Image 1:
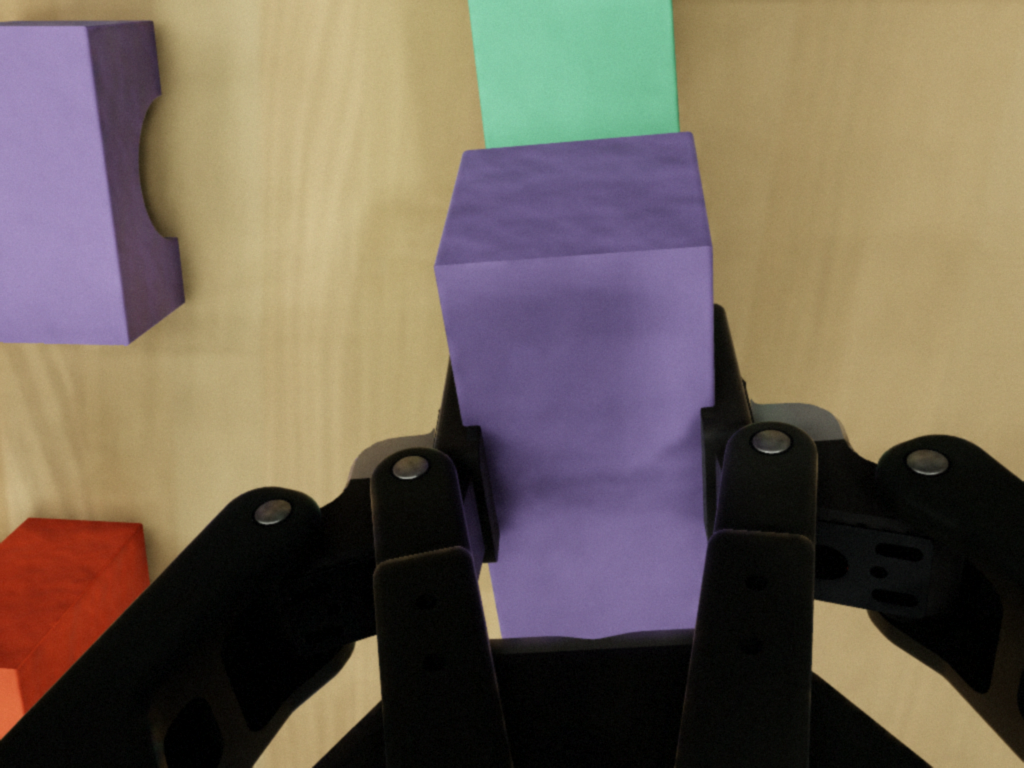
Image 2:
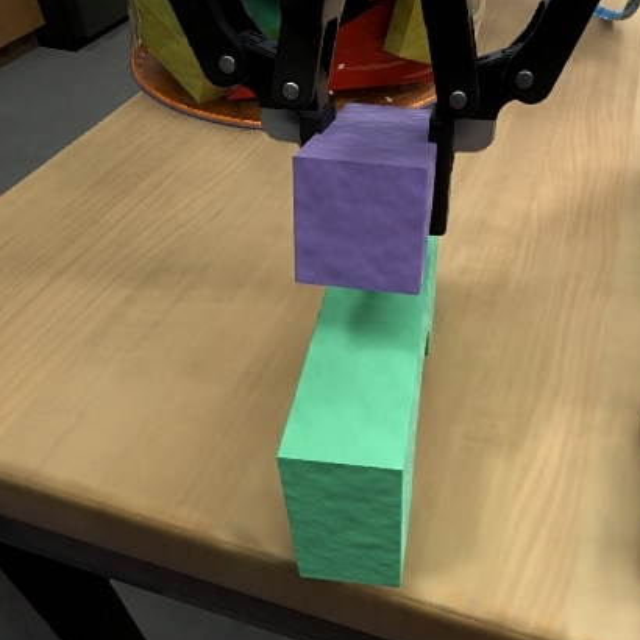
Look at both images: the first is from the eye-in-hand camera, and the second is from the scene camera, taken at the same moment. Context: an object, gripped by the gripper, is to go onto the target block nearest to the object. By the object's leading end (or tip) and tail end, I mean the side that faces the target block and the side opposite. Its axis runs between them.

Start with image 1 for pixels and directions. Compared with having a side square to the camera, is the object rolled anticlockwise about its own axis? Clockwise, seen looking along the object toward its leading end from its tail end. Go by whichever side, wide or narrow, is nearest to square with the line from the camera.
yes

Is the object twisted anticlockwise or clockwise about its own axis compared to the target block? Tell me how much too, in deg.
1 degree clockwise

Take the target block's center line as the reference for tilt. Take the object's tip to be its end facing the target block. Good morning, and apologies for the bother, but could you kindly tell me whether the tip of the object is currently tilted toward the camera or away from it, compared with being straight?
Toward

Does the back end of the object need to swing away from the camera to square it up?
No

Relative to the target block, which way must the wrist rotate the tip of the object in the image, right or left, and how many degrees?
Right, 2 degrees

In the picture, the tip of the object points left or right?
left
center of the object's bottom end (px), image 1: (593, 336)
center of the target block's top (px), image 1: (596, 302)
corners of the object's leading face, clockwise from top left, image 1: (461, 150), (693, 130), (701, 489), (515, 497)
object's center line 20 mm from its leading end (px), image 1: (592, 403)
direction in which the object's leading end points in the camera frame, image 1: [0.07, -0.58, 0.81]
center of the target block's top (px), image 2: (376, 289)
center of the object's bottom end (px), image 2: (376, 241)
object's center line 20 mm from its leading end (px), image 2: (378, 184)
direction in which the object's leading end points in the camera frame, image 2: [-0.06, 0.88, 0.47]
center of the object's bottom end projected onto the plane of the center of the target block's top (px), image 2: (377, 289)
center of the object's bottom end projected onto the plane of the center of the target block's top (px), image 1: (595, 302)

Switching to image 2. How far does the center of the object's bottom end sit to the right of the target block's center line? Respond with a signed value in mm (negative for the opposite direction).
0
